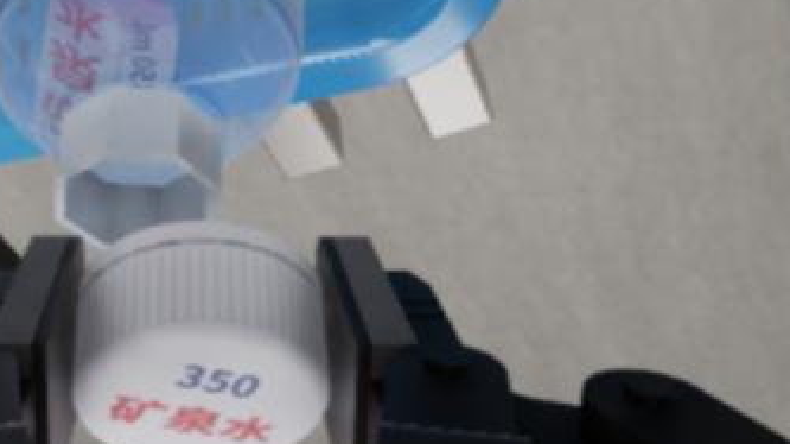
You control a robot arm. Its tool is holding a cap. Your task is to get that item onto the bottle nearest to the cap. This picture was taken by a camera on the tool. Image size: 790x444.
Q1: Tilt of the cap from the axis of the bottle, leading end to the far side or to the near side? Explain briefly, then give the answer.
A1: Leading end at (200, 297)
10 mm back along its center line: (200, 360)
If it were straight, that would be at (200, 362)
The difference has a component of 2.3 px to the near side
At about 3.89 px/mm, that's 2.3 / 3.89 = 0.6 mm
Its tail end leans asin(0.6 / 10) = 3° that way, so its leading end points to the far side
=> far side

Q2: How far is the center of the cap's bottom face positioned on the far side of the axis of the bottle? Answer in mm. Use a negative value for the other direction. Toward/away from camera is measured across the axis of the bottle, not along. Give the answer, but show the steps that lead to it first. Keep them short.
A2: Leading end at (200, 297), bottle at (137, 204)
Gap along the axis ≈ 24.2 mm
Pushed straight on, it lands at (199, 159)
Its miss has a component of 45.5 px to the near side
Scale that way ≈ 4.04 px/mm
Offset = 45.5 / 4.04 = 11.3 mm
=> -11.3

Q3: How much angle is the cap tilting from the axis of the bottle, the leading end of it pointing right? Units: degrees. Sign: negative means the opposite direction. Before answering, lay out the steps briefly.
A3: Leading end at (200, 297)
10 mm back along its center line: (200, 360)
If it were straight, that would be at (200, 362)
The difference has a component of 0.1 px right
At about 7.7 px/mm, that's 0.1 / 7.7 = 0.0 mm
Its tail end leans asin(0.0 / 10) = 0° that way
=> 0

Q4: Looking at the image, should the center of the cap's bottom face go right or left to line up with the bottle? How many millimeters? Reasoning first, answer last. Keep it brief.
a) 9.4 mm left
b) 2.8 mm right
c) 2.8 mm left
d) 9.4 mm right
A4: Leading end at (200, 297), bottle at (137, 204)
Gap along the axis ≈ 24.2 mm
Pushed straight on, it lands at (199, 159)
Its miss has a component of 61.1 px right
Scale that way ≈ 6.48 px/mm
Offset = 61.1 / 6.48 = 9.4 mm
=> a

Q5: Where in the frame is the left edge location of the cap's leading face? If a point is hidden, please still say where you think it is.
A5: (78, 295)

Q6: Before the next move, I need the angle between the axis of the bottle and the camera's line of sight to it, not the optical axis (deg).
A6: 53 deg

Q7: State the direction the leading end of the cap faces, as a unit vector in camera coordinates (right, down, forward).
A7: [-0.01, -0.70, 0.72]

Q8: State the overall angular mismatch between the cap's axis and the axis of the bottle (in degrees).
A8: 3 deg
